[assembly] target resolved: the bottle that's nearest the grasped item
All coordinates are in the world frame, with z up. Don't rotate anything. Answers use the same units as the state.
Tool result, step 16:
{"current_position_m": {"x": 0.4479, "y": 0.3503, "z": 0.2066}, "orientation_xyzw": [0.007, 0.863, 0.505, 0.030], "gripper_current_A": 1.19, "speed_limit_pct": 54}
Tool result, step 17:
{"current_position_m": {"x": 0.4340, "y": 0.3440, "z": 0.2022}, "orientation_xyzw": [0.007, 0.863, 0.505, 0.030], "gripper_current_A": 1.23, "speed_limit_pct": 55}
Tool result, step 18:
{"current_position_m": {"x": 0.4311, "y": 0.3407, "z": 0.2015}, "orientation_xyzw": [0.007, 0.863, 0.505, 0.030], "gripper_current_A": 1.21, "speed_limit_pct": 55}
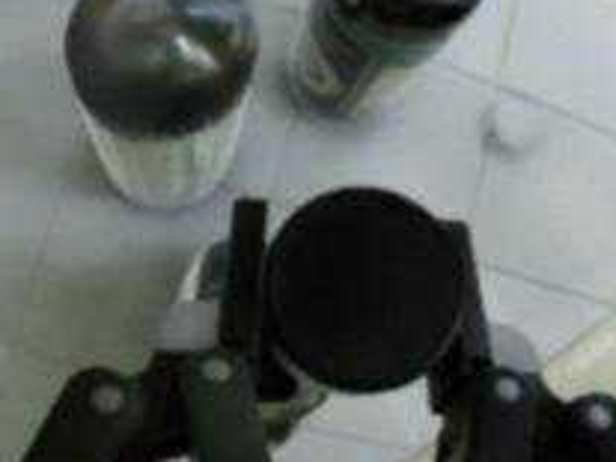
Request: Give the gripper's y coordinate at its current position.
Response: 0.3407 m
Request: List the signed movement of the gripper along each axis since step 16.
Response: {"x": -0.0168, "y": -0.0096, "z": -0.0051}
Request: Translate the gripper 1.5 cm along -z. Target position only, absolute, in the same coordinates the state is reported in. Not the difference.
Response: {"x": 0.4311, "y": 0.3407, "z": 0.1865}
